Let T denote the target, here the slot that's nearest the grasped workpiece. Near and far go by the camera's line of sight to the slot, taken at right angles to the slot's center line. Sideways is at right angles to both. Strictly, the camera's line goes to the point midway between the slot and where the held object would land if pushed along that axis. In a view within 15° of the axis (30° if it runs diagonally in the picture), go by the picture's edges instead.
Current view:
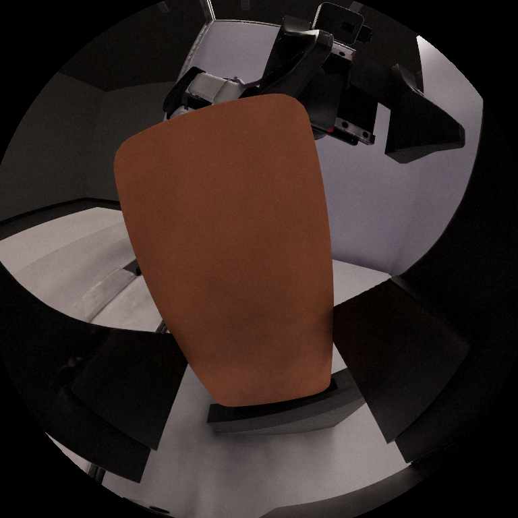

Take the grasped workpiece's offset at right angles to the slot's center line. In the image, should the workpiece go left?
No

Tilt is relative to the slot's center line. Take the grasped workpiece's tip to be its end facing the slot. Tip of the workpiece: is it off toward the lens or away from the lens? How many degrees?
Away from the lens, 8°

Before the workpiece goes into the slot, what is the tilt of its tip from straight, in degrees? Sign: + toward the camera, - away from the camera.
-8°

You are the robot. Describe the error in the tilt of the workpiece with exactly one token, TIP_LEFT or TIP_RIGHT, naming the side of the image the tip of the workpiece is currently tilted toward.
TIP_LEFT

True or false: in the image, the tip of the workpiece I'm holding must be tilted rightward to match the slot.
True

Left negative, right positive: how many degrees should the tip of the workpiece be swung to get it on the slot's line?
8°
